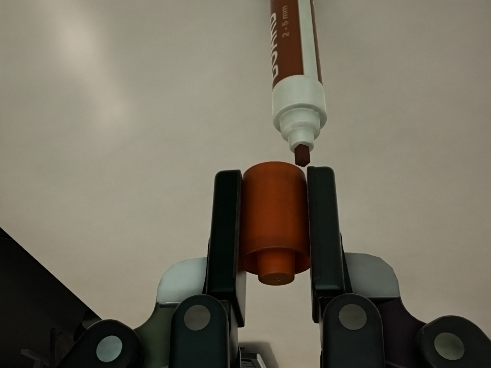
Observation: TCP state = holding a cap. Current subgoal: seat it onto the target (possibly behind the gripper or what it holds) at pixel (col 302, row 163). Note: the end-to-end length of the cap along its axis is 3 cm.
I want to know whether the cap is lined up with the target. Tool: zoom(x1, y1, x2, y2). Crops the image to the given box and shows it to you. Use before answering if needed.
zoom(200, 110, 400, 310)
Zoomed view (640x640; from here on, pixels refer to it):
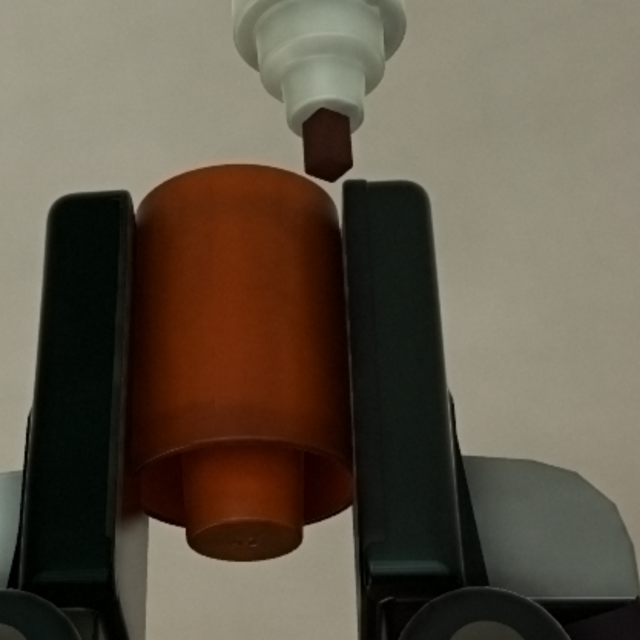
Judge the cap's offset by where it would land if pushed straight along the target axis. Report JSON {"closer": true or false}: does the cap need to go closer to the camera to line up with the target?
{"closer": false}
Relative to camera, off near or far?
Near
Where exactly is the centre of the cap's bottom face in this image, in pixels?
(235,219)
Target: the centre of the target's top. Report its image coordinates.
(329,171)
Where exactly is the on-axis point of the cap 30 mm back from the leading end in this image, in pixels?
(244,540)
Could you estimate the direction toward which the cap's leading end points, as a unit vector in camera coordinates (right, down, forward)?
[0.01, -0.85, 0.53]
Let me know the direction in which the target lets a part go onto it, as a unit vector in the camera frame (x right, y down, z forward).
[0.01, -0.85, 0.53]
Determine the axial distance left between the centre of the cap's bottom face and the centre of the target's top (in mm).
10.8 mm
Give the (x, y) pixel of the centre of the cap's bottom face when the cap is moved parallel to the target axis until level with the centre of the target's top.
(233,121)
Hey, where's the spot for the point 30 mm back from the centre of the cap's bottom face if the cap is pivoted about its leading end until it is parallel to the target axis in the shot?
(245,540)
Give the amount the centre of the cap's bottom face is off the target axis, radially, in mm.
12.7 mm
